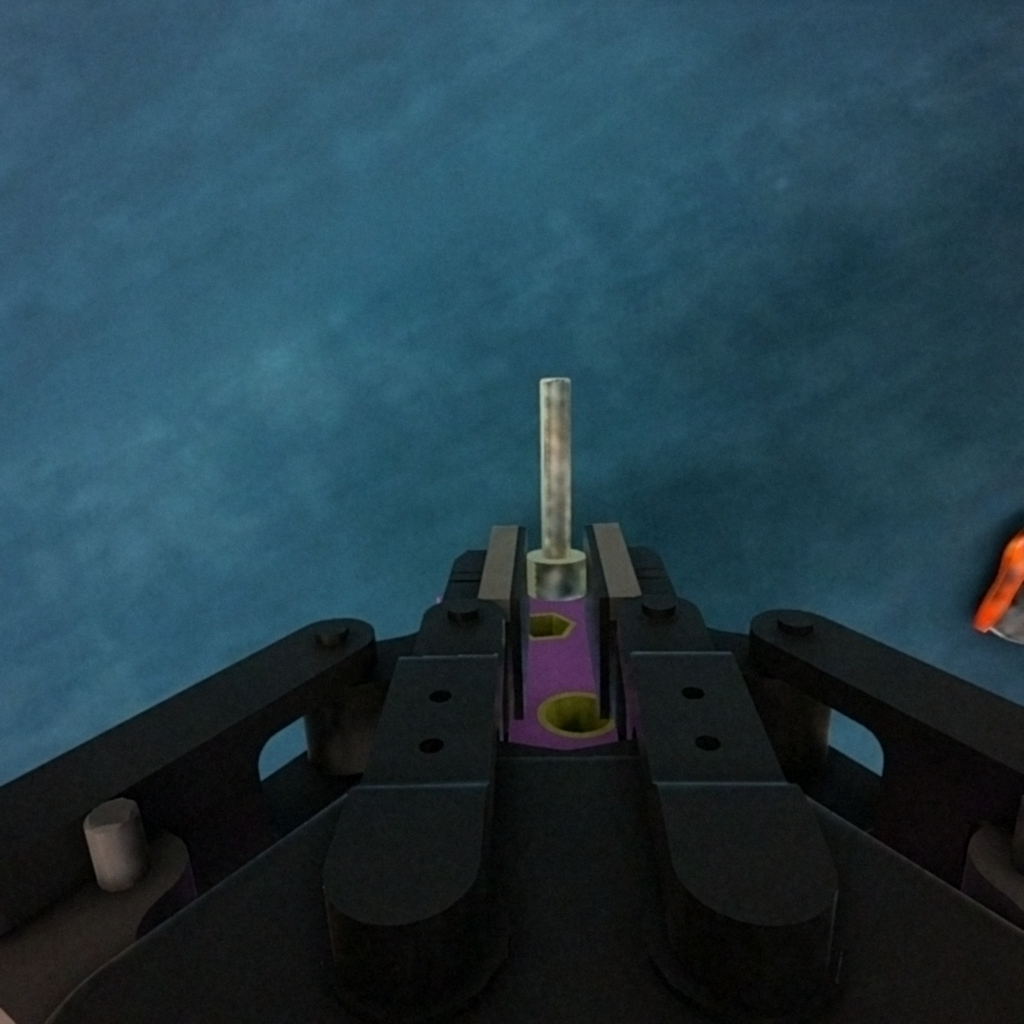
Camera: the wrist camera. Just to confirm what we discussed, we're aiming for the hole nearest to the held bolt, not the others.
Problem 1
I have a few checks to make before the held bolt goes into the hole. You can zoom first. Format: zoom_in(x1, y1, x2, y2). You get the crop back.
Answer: zoom_in(190, 300, 780, 890)
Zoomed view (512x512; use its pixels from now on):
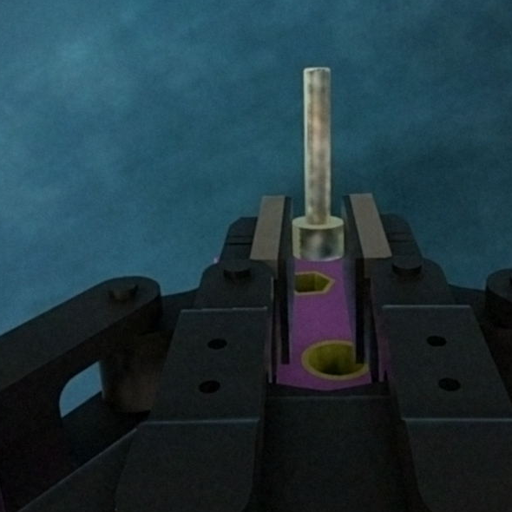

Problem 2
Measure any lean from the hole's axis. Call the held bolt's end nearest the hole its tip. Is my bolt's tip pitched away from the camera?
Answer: No.

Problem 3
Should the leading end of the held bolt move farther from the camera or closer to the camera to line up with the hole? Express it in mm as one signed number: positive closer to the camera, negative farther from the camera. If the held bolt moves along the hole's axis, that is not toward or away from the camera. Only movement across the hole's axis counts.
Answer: -5
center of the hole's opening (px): [336, 359]
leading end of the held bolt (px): [318, 253]
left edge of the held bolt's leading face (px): [292, 253]
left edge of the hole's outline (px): [307, 358]
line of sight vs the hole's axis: 58°
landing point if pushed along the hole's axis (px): [318, 370]
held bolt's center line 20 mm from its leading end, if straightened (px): [317, 169]
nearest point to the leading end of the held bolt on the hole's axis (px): [337, 244]
